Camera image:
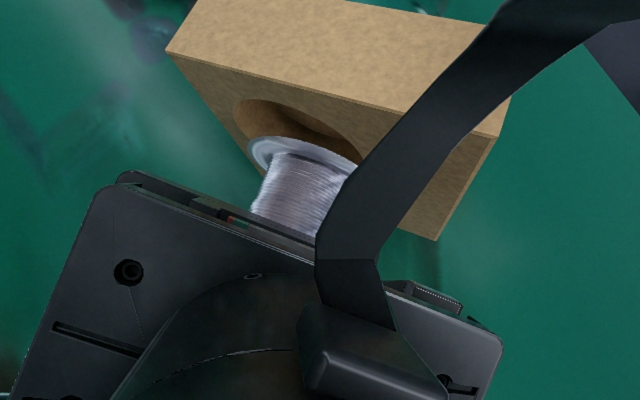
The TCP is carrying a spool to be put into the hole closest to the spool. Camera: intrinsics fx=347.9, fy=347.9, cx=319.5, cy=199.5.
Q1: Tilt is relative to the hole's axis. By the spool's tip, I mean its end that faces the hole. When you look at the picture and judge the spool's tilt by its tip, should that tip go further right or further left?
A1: The tip should go further right.

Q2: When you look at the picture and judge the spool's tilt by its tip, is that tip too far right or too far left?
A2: The tip is too far left.

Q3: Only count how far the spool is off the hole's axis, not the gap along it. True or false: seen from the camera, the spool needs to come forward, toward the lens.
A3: True

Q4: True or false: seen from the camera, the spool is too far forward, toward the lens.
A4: False

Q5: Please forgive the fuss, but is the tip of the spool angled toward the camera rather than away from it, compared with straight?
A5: No

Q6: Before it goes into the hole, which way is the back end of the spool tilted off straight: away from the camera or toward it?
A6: The back end is tilted 2° toward the camera.

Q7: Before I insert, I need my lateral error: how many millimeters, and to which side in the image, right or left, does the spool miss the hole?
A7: 11.7 mm, right

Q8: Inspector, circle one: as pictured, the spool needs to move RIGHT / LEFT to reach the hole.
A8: Left
